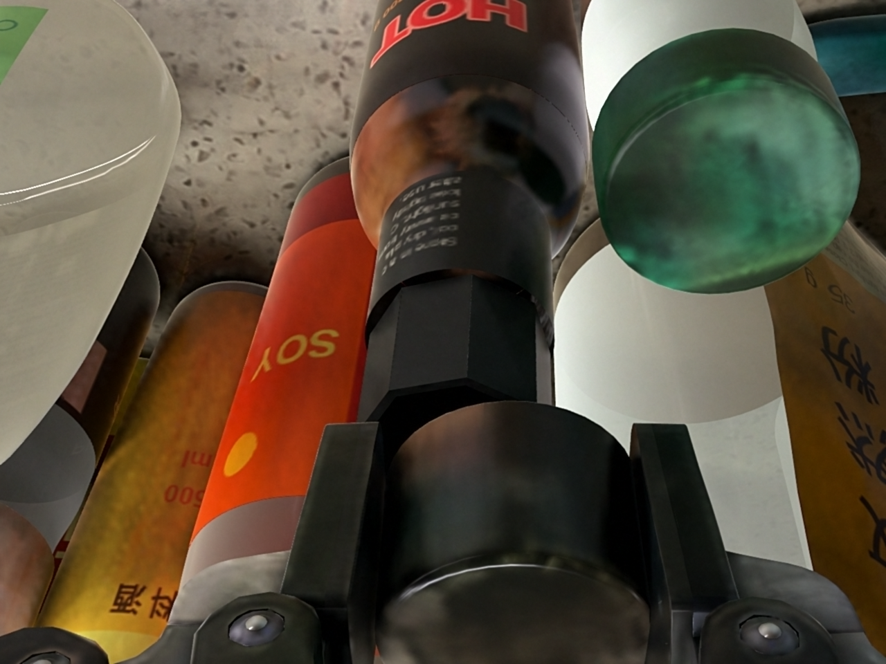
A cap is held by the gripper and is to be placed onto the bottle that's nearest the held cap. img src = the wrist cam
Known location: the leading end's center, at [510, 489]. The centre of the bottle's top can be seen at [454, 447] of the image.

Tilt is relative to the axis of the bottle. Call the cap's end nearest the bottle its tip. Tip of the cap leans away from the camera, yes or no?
Yes
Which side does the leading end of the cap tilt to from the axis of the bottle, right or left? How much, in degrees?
Left, 1 degree
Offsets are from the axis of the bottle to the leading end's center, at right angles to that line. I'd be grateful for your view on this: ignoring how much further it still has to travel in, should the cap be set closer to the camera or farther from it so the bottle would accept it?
farther
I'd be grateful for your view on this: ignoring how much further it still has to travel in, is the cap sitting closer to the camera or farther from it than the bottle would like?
closer
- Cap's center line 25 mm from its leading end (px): [513, 651]
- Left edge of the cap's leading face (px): [385, 486]
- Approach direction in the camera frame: [0.05, -0.67, 0.74]
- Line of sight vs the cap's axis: 48 degrees
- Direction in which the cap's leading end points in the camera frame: [0.03, -0.64, 0.77]
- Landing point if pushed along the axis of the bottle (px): [510, 445]
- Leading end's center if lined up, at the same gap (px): [451, 491]
